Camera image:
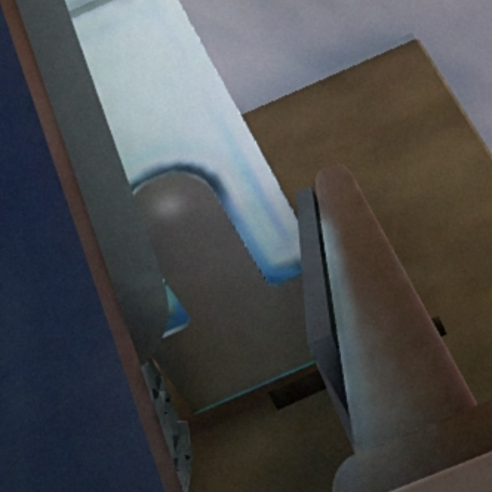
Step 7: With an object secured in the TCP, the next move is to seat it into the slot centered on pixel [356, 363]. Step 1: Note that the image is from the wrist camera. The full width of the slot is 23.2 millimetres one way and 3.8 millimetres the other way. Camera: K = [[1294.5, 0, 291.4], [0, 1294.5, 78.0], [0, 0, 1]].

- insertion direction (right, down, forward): [0.38, 0.80, 0.47]
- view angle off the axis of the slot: 49.8°
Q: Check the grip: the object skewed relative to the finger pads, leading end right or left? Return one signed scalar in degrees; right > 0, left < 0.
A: 1.1
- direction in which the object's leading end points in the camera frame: [0.33, 0.68, 0.65]
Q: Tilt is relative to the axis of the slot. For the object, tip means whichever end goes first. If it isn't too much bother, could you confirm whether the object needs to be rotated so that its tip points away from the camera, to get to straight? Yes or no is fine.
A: No
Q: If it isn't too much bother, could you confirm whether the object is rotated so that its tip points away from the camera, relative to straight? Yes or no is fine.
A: Yes
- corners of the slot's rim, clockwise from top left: [267, 392], [438, 315], [447, 334], [272, 412]
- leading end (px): [277, 374]
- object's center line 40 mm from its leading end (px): [143, 163]
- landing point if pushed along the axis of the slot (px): [287, 391]
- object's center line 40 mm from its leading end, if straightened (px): [134, 115]
